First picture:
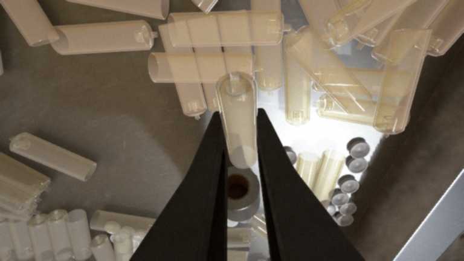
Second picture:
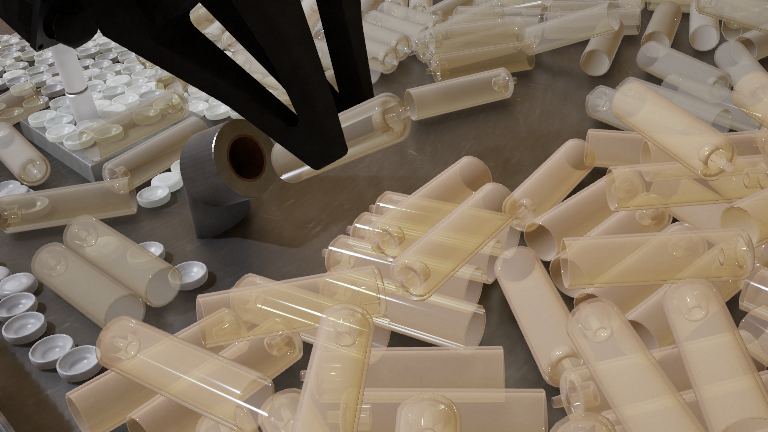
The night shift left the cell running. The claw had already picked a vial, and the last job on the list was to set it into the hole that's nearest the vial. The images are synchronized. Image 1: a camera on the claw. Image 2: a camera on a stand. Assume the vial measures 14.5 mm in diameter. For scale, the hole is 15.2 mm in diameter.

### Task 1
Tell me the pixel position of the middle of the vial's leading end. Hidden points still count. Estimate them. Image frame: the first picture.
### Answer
[243, 156]
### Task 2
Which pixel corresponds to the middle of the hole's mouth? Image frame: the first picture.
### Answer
[235, 186]
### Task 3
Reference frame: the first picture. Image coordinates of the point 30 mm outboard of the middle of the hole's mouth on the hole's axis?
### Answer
[230, 159]
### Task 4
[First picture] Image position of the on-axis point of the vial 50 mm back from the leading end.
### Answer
[235, 82]
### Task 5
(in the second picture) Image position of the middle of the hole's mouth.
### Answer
[246, 157]
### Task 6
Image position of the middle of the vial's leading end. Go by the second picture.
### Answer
[288, 161]
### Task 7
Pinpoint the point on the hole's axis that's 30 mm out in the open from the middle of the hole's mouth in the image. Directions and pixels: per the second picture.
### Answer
[303, 139]
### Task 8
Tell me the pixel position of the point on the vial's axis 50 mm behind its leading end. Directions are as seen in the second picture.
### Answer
[397, 115]
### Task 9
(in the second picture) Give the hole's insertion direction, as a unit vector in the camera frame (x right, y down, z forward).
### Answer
[-0.72, 0.15, 0.67]
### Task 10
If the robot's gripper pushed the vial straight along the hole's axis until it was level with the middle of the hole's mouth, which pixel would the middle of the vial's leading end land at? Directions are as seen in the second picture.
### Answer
[240, 176]
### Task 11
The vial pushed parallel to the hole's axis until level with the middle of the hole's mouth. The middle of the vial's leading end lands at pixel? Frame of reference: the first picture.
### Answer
[246, 179]
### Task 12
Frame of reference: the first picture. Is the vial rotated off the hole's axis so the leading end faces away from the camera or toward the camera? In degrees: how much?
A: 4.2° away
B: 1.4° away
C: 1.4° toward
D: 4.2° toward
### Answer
A
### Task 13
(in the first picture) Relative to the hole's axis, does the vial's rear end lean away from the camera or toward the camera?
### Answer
Toward
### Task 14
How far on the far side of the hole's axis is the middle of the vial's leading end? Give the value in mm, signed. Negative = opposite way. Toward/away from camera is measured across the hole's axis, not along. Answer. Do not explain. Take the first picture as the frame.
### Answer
3.3
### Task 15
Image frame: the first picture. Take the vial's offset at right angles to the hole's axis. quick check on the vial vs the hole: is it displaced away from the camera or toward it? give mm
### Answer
away from the camera, 3.3 mm
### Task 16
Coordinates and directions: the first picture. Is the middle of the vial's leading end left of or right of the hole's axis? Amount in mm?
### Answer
Right, 6.8 mm
